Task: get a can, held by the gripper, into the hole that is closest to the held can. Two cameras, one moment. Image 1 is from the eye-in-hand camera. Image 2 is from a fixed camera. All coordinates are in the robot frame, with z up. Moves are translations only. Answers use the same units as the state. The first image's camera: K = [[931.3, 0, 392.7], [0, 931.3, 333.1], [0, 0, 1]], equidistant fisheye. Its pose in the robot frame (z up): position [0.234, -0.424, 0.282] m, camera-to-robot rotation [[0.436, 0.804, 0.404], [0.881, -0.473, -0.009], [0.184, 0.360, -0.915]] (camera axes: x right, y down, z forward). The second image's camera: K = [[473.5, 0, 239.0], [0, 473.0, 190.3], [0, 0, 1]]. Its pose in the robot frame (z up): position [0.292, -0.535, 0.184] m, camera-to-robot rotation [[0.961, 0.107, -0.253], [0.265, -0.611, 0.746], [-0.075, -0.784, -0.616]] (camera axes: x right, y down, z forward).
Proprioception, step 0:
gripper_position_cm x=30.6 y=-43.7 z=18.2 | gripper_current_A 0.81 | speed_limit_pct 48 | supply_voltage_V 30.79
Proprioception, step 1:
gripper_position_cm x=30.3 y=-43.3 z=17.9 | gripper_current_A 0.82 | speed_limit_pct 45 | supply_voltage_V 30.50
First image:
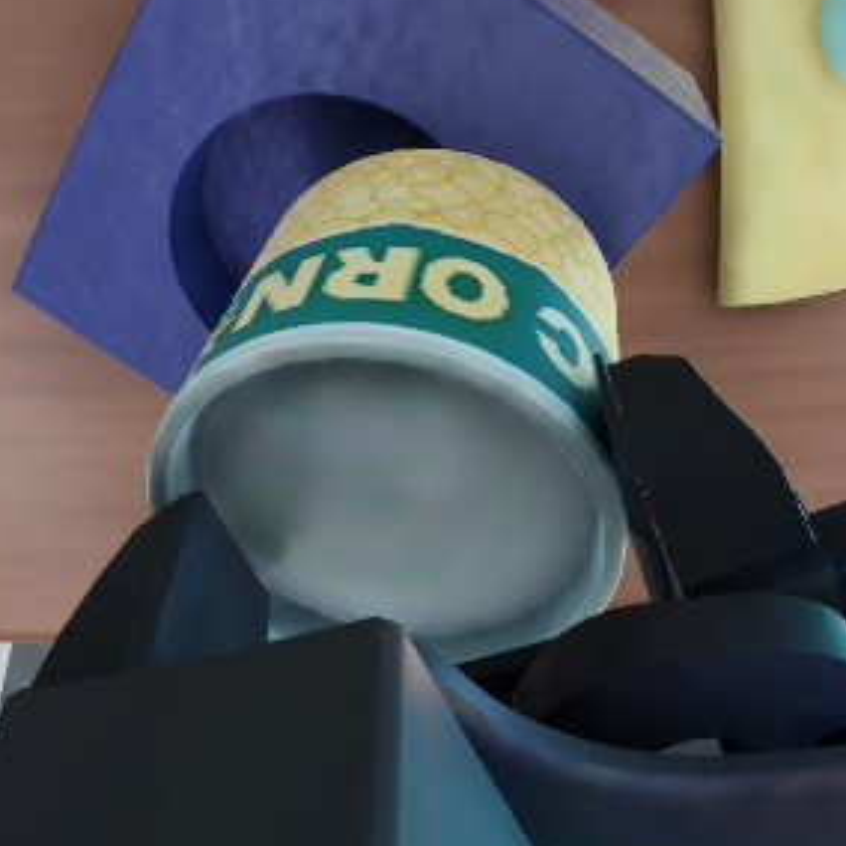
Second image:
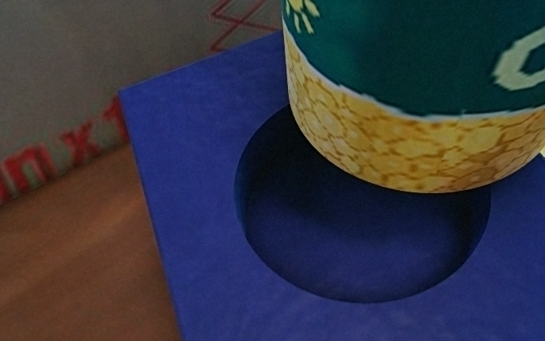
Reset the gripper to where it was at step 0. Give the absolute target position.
x=30.6 y=-43.7 z=18.2

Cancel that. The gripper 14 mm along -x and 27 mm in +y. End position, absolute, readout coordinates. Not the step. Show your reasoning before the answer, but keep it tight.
Now at x=30.3 y=-43.3 z=17.9
Move by x=-1.4 y=2.7 z=0.0
x: 30.3 - 1.4 = 28.9
y: -43.3 + 2.7 = -40.6
z: 17.9 + 0.0 = 17.9
Answer: x=28.9 y=-40.6 z=17.9
